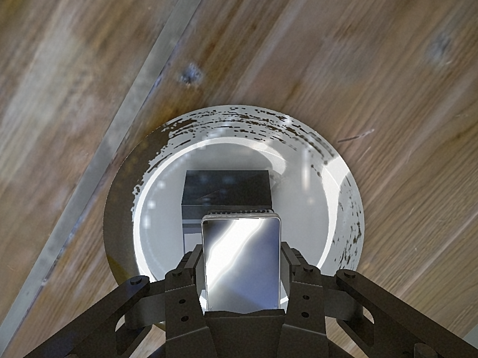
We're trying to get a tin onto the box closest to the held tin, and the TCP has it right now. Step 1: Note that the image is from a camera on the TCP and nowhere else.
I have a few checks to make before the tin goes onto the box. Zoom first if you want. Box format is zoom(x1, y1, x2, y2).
zoom(130, 128, 360, 358)
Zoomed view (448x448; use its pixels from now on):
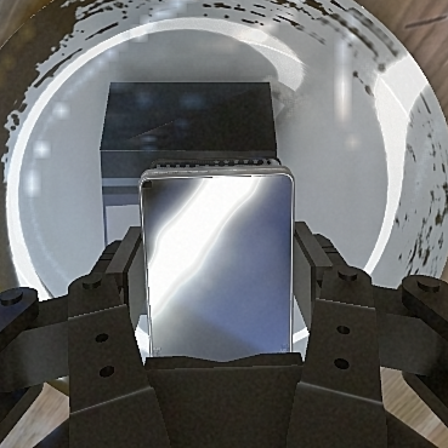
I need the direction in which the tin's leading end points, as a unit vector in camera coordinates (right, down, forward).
[-0.01, -0.19, 0.98]
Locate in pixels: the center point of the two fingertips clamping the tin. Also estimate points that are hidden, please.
x=218, y=252
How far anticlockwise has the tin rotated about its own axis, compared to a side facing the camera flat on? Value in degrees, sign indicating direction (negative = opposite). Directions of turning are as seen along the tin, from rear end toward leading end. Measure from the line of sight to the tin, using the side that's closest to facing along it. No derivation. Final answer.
-1
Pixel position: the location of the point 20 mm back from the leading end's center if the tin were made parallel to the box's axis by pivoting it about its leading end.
x=219, y=275
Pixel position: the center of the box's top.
x=189, y=234
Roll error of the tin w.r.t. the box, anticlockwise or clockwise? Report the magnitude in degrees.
Anticlockwise, 2°
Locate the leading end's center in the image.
x=217, y=244
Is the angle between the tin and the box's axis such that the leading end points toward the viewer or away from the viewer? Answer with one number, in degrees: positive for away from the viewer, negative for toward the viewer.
-1
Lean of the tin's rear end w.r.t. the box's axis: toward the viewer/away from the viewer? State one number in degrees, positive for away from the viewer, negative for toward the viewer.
1
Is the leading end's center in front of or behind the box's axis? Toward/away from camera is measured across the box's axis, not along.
In front
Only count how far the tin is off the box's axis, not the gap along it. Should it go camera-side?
No.
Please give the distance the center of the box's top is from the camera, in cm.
18.5 cm
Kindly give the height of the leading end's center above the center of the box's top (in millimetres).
21 mm
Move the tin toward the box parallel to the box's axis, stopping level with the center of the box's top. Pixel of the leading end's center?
x=216, y=218
